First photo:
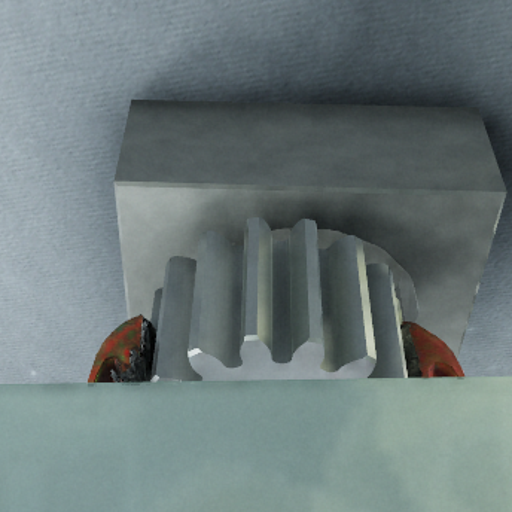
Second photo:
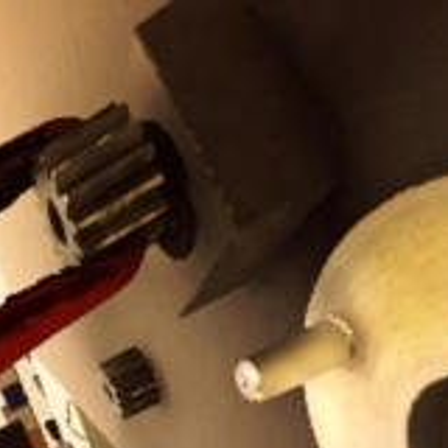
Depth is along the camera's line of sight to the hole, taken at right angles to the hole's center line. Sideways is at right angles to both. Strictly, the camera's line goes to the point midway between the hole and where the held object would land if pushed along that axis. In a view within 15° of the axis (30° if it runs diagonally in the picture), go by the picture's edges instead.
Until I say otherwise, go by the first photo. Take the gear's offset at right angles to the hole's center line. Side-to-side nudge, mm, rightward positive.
4.3 mm
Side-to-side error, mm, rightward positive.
-4.3 mm
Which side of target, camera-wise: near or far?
Near.
